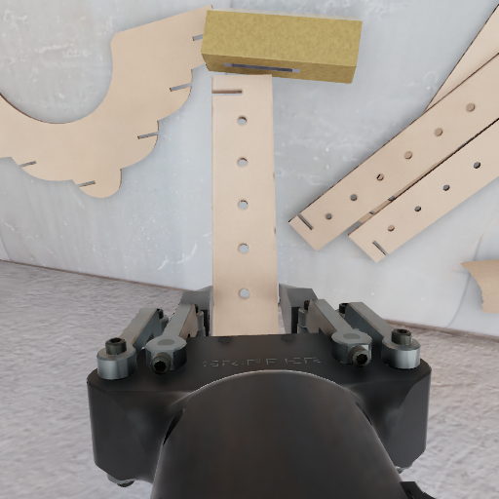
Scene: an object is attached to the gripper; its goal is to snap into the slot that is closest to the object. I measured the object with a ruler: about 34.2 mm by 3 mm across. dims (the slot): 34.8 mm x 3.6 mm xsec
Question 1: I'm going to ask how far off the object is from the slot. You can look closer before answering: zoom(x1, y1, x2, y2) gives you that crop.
zoom(110, 50, 420, 360)
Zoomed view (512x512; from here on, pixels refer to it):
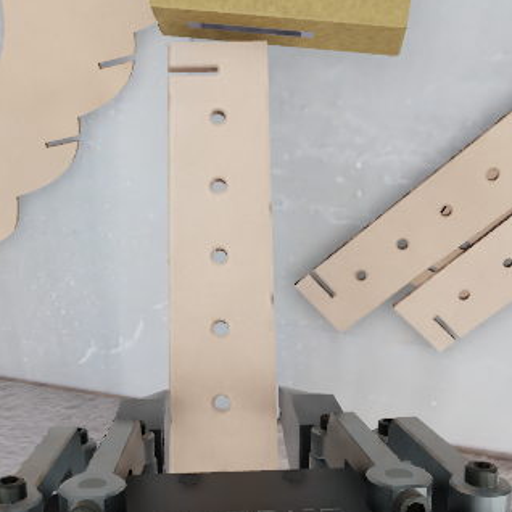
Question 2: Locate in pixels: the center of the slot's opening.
(250, 29)
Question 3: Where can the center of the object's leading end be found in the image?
(217, 44)
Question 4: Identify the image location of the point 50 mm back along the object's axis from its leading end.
(219, 183)
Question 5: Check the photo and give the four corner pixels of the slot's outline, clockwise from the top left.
(199, 22), (301, 31), (301, 36), (200, 28)
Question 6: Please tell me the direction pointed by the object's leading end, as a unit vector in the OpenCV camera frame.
[-0.02, -0.99, 0.15]
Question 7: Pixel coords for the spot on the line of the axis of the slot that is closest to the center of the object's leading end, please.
(248, 43)
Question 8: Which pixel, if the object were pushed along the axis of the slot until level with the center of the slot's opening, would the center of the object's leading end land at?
(219, 31)
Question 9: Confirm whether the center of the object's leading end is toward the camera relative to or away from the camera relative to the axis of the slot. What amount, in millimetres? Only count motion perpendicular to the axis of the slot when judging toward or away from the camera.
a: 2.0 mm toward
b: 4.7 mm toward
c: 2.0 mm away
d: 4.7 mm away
d
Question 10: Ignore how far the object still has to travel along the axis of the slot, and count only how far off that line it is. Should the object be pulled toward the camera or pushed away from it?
pulled
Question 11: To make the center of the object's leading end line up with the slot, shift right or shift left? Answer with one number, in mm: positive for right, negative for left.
10.4
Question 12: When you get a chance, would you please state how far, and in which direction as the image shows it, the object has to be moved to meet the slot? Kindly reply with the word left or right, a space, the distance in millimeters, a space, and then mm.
right 10.4 mm
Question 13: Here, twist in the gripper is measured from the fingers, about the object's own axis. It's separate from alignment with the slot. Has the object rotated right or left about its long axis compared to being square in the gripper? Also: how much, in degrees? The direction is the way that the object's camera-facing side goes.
Left, 3°
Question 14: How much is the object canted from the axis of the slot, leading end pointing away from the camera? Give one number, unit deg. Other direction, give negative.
6
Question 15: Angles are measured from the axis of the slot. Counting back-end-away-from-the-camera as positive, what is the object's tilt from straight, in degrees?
-6 degrees
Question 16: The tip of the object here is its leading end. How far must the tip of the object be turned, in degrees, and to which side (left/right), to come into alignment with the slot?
9 degrees, right
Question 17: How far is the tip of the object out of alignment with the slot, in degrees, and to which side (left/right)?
9 degrees, left
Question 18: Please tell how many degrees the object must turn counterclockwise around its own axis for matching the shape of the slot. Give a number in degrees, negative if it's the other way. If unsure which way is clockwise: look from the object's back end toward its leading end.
6
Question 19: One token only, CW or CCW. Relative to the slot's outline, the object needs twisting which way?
CCW
